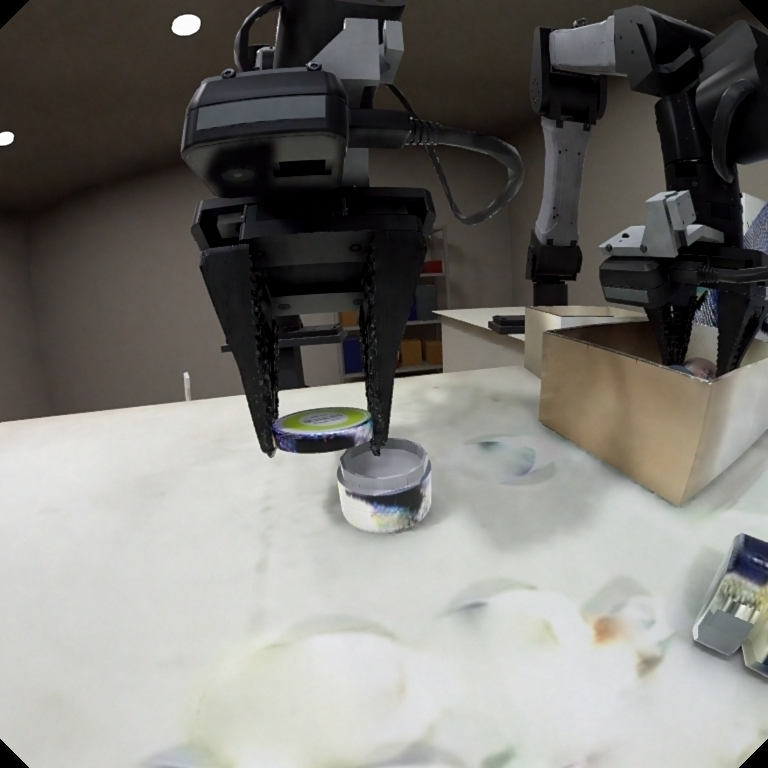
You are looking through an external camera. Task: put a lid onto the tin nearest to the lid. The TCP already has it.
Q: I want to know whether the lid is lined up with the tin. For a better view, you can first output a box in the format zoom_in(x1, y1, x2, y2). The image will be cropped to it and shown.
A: zoom_in(150, 320, 510, 680)
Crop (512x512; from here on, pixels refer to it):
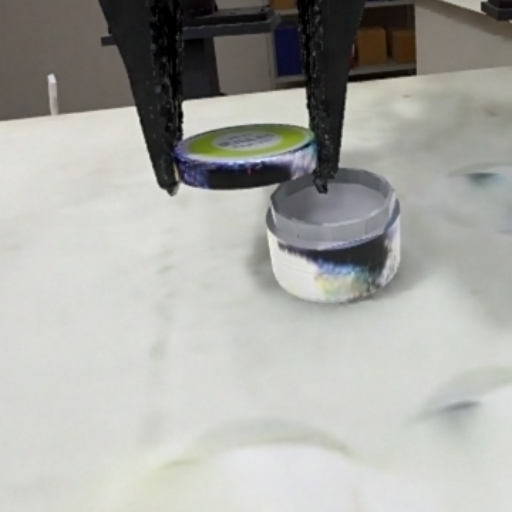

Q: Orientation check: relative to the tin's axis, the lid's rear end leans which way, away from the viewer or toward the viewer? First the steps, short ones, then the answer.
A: If it were straight, the lid would be seen about 66° from end-on
It's seen about 73° from end-on
Its rear end leans 73 - 66 = 7° away from the viewer, so its bottom points toward the viewer
Answer: away

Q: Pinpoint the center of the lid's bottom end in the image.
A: x=247, y=164

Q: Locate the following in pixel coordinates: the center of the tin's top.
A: x=331, y=193

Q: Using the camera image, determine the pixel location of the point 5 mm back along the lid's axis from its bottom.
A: x=245, y=147

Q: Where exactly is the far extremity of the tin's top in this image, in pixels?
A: x=324, y=167

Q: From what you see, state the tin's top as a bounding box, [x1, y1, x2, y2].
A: [271, 167, 393, 226]

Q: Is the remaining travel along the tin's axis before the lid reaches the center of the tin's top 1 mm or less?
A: no

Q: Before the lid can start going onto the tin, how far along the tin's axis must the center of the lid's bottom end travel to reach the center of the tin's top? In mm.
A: 11.4 mm

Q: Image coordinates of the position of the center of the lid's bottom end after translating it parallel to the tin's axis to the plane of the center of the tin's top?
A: x=253, y=201

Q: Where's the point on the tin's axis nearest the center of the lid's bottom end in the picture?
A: x=329, y=156
